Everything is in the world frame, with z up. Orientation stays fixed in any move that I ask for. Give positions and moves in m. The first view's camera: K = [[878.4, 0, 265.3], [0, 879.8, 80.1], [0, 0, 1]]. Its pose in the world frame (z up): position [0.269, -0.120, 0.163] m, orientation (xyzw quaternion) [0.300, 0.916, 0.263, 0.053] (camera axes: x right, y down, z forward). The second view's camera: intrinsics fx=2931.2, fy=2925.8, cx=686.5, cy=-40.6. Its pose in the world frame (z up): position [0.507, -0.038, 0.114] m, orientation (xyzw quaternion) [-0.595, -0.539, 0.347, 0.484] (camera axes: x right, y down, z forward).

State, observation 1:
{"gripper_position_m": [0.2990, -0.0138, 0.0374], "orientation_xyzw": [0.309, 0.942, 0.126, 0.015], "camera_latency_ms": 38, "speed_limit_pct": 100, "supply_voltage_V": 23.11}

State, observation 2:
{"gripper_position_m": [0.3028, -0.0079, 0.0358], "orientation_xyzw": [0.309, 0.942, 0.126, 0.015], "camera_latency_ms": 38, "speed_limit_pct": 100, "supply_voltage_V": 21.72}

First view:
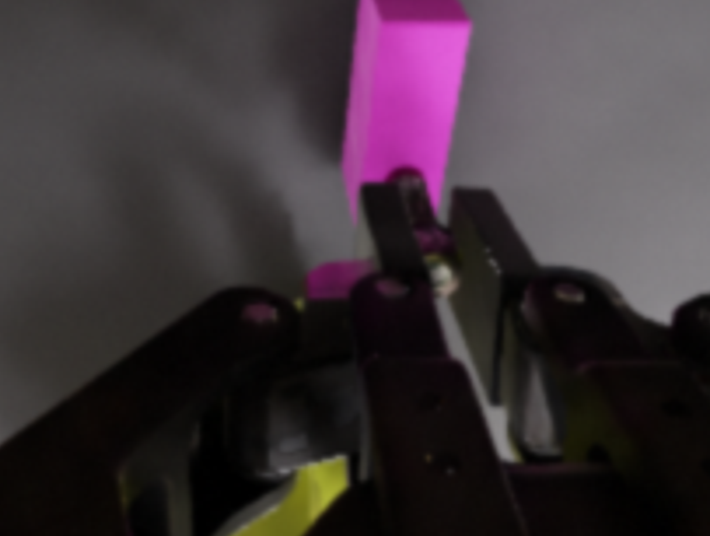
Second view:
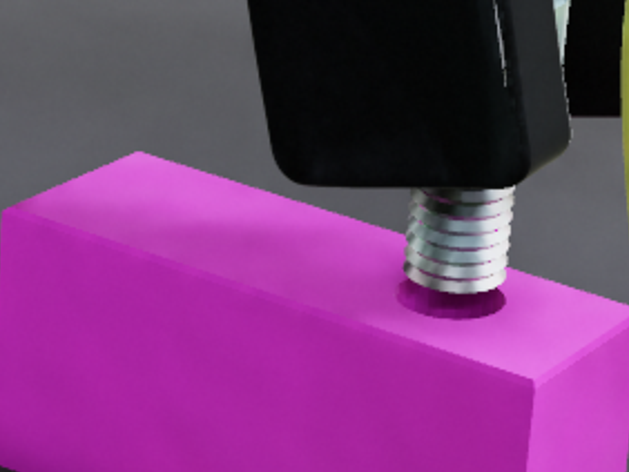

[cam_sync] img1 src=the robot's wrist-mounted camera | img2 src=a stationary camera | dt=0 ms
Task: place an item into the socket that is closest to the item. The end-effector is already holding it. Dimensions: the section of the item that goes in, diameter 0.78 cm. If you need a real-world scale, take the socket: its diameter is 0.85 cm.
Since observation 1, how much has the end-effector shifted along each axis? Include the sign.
[0.0038, 0.0059, -0.0016]
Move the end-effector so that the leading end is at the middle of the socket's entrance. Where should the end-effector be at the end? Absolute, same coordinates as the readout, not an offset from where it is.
[0.3028, -0.0080, 0.0336]
